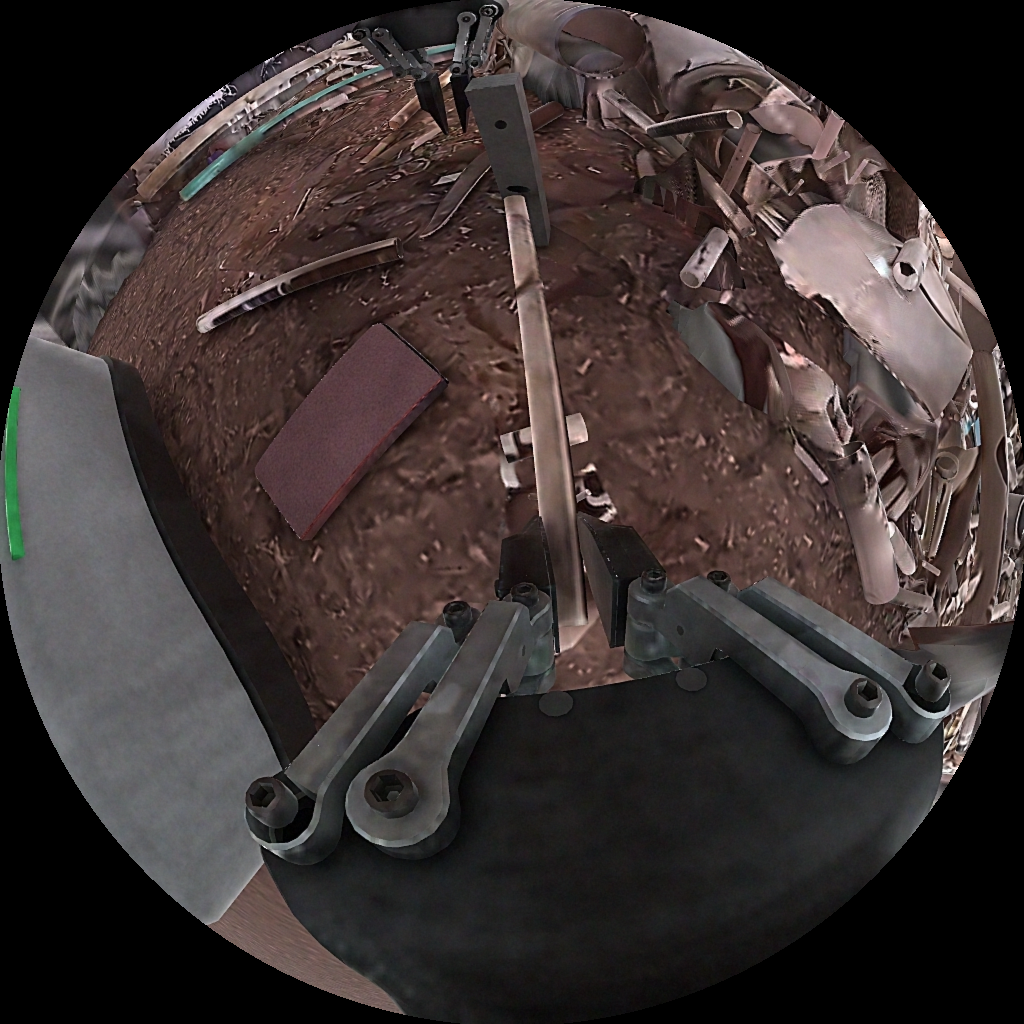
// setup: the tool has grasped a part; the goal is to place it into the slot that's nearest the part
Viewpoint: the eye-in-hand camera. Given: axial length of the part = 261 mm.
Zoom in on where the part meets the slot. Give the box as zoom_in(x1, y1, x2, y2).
zoom_in(460, 170, 560, 270)
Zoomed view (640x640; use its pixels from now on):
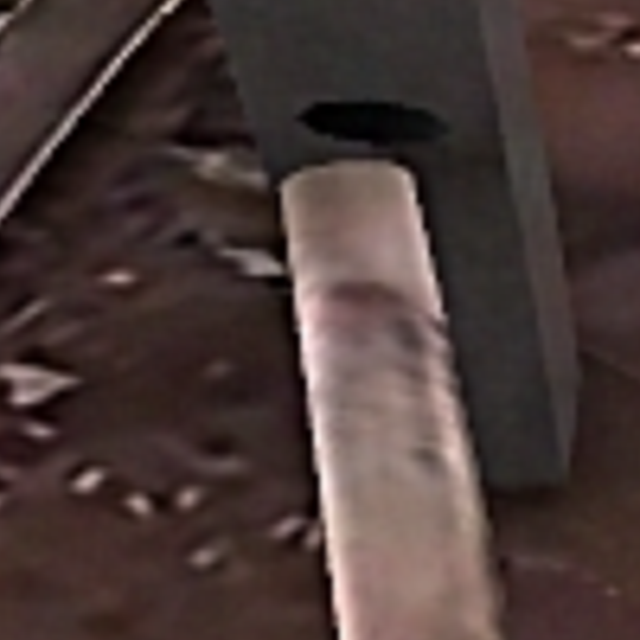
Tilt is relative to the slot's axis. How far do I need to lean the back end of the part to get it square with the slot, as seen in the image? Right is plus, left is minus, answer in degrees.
-9°
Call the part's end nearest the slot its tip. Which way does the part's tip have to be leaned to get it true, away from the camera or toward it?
Toward
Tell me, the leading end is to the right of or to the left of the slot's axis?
Left
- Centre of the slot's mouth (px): [373, 122]
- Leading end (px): [344, 178]
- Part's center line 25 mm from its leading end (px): [363, 276]
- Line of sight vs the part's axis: 27 degrees
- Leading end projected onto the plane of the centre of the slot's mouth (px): [357, 120]
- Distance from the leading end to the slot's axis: 1.8 mm
